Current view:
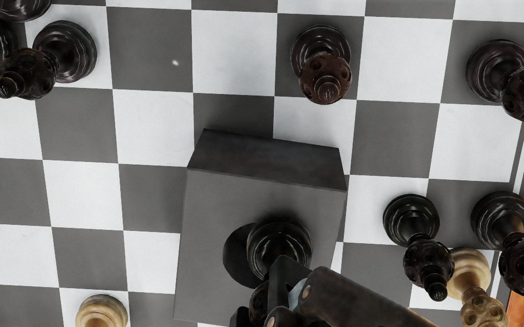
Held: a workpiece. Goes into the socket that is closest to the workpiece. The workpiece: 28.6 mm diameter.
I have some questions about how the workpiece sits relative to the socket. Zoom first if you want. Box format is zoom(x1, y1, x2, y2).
zoom(180, 117, 390, 327)
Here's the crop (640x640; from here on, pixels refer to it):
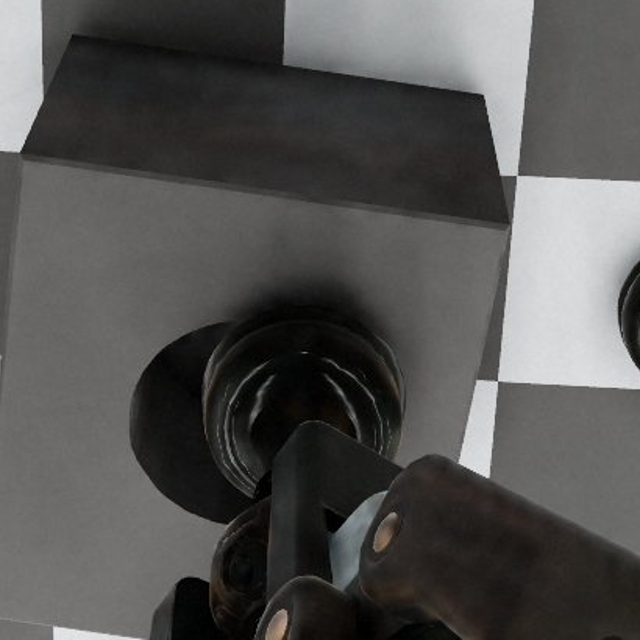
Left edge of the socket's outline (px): (127, 418)
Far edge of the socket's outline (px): (242, 528)
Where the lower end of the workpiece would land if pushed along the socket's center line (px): (305, 379)
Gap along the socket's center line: 3.7 mm
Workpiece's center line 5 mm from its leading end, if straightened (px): (304, 412)
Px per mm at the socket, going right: 6.9
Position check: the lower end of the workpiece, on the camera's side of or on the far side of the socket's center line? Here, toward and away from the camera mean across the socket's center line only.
Camera's side
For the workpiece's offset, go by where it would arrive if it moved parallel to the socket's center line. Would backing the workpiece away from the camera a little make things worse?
No
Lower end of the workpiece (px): (304, 393)
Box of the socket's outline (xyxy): [129, 320, 367, 527]
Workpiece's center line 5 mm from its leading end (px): (303, 412)
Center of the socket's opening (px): (249, 427)
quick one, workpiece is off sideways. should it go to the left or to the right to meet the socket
to the left
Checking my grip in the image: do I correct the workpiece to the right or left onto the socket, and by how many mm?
Left, 7.6 mm
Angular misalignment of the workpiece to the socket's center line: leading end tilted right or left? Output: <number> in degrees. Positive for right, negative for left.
0
